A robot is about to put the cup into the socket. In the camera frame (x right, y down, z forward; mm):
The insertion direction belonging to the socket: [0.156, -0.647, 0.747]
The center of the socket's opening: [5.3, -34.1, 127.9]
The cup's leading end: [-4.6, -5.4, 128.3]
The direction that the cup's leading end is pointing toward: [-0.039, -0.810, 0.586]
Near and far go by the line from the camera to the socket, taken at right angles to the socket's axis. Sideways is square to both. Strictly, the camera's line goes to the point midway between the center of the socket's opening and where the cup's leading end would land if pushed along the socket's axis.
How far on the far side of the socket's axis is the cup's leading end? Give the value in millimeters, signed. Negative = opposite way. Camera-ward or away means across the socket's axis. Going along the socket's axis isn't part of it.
22.9
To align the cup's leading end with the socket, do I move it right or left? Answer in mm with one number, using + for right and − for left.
1.6
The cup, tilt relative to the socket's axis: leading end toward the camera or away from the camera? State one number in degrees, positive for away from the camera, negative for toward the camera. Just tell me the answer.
-10
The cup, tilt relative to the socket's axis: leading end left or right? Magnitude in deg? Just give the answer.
Left, 14°
